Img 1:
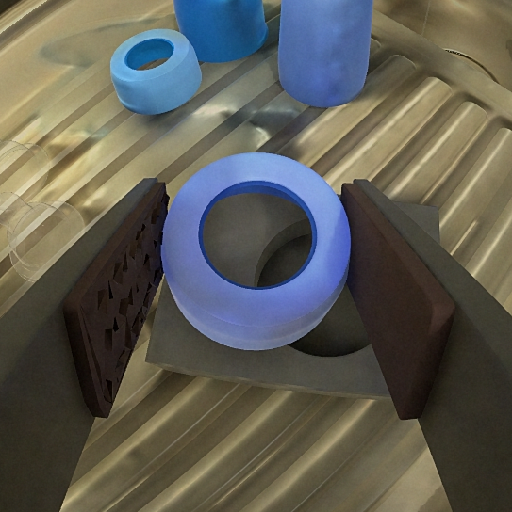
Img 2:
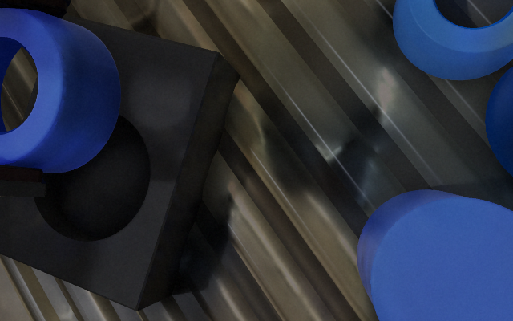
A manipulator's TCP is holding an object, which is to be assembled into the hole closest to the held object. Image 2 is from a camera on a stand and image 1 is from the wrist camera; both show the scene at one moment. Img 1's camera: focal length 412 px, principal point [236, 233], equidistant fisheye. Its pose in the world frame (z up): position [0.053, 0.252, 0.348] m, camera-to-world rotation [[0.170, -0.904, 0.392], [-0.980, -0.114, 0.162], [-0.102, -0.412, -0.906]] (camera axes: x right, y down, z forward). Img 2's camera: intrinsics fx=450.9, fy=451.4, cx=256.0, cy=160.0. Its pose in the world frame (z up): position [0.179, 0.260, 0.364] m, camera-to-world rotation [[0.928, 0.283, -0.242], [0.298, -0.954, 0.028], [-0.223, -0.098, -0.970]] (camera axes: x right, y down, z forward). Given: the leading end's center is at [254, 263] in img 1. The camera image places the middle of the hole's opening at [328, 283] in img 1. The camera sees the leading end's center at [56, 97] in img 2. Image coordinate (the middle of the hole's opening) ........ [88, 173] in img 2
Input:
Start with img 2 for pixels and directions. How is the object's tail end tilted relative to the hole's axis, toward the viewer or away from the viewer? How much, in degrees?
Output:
2° away

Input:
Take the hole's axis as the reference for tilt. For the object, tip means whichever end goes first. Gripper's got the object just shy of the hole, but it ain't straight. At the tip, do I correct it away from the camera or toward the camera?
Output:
Away

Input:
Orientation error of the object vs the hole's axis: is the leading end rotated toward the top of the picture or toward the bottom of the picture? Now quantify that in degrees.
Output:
5° up
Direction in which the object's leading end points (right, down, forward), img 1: [0.01, 0.38, 0.93]
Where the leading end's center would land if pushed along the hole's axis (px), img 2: [97, 112]
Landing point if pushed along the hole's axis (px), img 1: [259, 287]
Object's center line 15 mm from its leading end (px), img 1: [256, 242]

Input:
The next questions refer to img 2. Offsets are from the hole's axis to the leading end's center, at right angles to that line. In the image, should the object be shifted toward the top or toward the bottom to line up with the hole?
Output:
Toward the bottom

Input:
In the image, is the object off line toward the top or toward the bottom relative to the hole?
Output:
Toward the top
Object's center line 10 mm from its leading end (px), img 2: [30, 92]
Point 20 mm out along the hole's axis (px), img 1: [336, 259]

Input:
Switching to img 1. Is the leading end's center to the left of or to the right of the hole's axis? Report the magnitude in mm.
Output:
20.7 mm left

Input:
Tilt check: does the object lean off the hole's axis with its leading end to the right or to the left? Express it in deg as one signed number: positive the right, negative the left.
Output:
-6

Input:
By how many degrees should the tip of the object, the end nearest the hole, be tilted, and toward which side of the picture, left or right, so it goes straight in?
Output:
6° to the right

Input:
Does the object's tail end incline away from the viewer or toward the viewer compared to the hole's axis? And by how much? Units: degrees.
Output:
1° toward

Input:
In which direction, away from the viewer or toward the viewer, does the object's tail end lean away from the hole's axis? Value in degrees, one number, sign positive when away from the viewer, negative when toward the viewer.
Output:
-1
